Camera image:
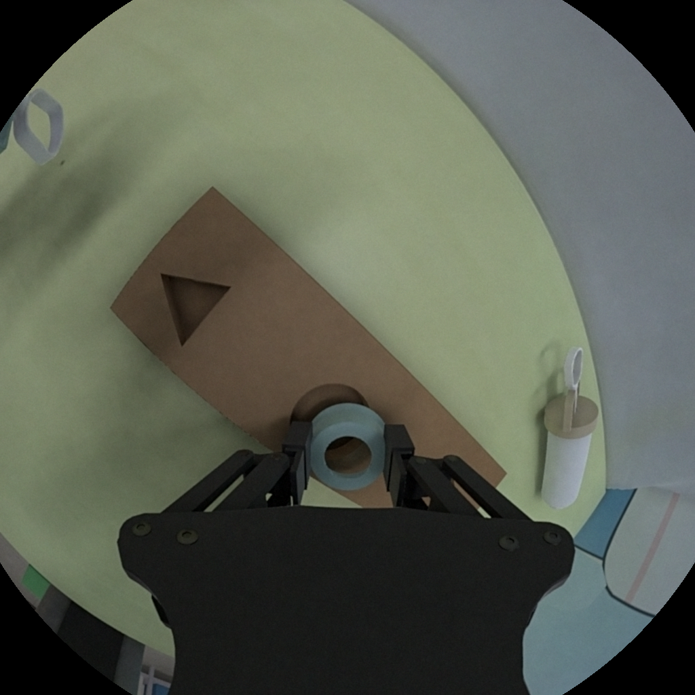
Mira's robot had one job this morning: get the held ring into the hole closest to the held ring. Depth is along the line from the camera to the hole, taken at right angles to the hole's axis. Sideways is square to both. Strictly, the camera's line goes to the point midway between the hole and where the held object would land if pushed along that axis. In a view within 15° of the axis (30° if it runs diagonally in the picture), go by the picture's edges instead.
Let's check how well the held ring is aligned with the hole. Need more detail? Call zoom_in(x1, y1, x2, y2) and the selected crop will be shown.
zoom_in(260, 350, 430, 520)
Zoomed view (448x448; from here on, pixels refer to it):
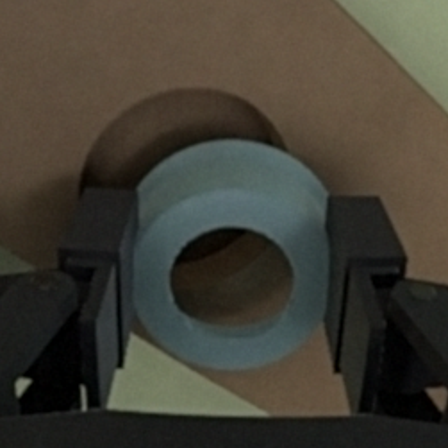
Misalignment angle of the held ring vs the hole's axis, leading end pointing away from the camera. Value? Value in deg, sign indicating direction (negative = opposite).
11.4
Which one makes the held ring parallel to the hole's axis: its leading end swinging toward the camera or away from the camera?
Toward
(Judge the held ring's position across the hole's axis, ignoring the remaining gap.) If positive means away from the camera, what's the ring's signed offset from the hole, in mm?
+8.9 mm
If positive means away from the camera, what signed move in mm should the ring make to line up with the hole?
-8.9 mm
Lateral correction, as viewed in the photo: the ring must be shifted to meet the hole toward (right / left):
Left
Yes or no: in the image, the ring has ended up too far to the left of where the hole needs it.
No
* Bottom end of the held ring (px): (230, 245)
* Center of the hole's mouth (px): (188, 193)
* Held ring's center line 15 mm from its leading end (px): (231, 283)
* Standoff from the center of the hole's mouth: 6.4 mm
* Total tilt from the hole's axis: 15.8 deg
